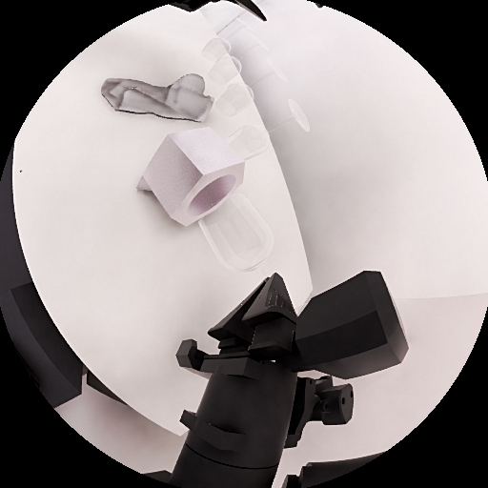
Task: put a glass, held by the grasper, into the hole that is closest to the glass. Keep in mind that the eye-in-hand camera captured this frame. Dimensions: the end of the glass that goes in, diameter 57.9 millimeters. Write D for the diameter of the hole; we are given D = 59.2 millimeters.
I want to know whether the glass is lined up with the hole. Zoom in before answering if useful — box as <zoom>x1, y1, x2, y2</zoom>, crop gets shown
<zoom>150, 120, 290, 260</zoom>
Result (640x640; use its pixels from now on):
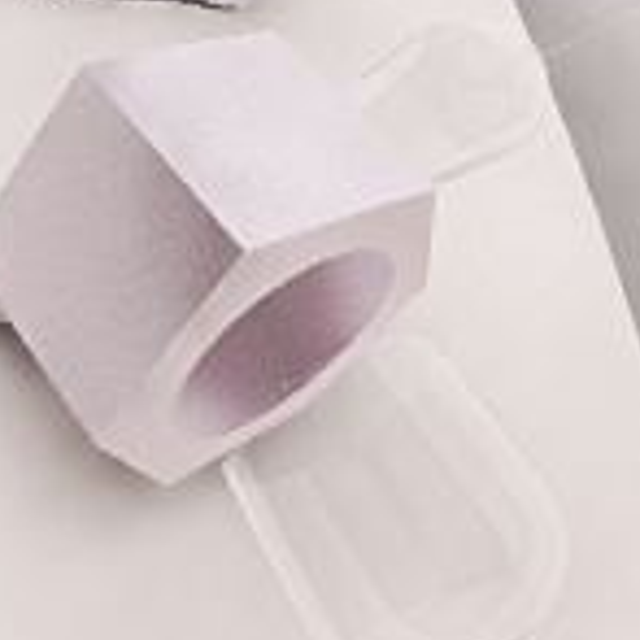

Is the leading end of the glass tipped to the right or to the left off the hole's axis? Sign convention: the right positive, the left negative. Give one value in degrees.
+6

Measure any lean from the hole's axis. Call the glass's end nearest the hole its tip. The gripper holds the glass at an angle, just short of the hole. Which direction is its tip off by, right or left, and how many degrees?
Right, 6 degrees

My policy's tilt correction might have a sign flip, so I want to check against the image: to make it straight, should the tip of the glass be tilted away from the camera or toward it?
The tip should be tilted toward the camera.

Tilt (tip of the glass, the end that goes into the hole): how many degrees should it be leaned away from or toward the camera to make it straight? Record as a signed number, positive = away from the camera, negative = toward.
-6°

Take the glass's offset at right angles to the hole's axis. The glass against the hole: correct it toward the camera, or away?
toward the camera

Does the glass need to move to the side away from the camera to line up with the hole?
No
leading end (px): (331, 410)
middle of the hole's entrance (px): (285, 349)
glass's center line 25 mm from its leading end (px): (391, 503)
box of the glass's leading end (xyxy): [222, 329, 434, 483]
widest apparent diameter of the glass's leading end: 248 px
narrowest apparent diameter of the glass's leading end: 86 px
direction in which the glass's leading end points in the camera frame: [-0.54, -0.83, 0.12]
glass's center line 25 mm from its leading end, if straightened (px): (403, 497)
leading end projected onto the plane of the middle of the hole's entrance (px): (291, 362)
